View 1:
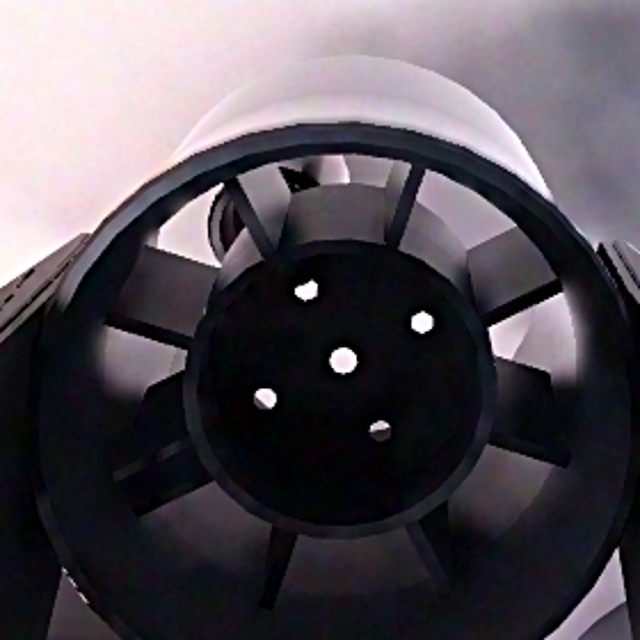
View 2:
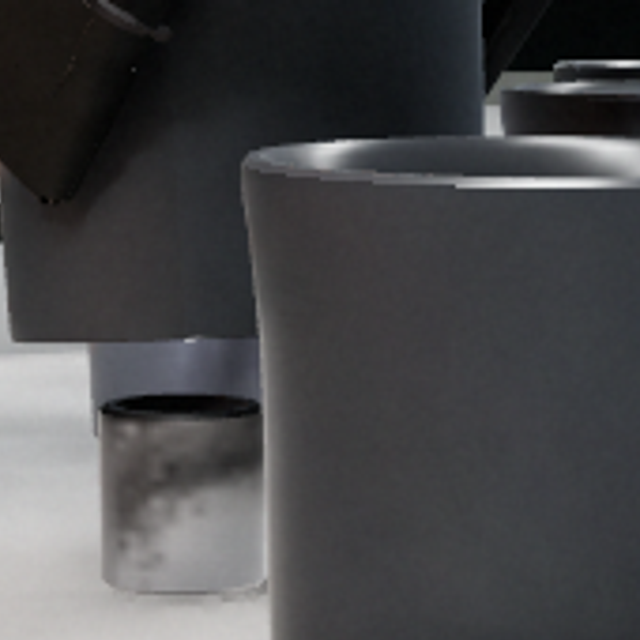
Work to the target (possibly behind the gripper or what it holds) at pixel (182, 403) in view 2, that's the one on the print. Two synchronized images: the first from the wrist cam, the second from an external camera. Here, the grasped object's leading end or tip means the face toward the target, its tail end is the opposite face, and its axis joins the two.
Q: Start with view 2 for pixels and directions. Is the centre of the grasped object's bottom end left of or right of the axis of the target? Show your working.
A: Leading end at (251, 329), target at (182, 403)
Gap along the axis ≈ 7.1 mm
Pushed straight on, it lands at (252, 393)
Its miss has a component of 70.4 px right
Scale that way ≈ 9.26 px/mm
Offset = 70.4 / 9.26 = 7.6 mm
Answer: right
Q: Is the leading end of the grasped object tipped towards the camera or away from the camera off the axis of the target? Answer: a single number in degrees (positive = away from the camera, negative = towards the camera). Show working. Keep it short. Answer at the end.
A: If it were straight, the grasped object would be seen about 83° from end-on
It's seen about 88° from end-on
Its tail end leans 88 - 83 = 5° away from the camera, so its leading end points towards the camera
Answer: -5
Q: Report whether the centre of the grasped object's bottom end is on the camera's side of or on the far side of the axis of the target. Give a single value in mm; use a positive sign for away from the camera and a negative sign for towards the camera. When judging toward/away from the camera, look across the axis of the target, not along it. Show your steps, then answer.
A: View 2: leading end at (251, 329), target at (182, 403)
View 1: leading end at (352, 255), target at (273, 230)
Let g be the gap along the axis, d the offset away from view 2's camera, and s the offset to the right in view 2
s ≈ 7.6 mm
In view 2 it looks 8.0 mm out along the axis: 0.99 g + 0.14 d = 8.0
In view 1 it looks 0.2 mm out along the axis: 0.39 g - 0.79 d + 0.47 s = 0.2
Solving: g = 7.0 mm, d = 7.7 mm
Answer: 7.7
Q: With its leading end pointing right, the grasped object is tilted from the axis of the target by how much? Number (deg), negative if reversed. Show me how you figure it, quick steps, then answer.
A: Leading end at (251, 329)
30 mm back along its center line: (236, 52)
If it were straight, that would be at (249, 52)
The difference has a component of 12.7 px left
At about 9.29 px/mm, that's 12.7 / 9.29 = 1.4 mm
Its tail end leans asin(1.4 / 30) = 3° that way, so its leading end points right
Answer: 3
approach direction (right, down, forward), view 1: [0.00, -0.21, 0.98]
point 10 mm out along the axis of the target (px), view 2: (181, 310)
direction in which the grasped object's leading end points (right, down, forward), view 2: [0.05, 0.99, 0.11]
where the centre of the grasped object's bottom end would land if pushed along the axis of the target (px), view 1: (355, 234)
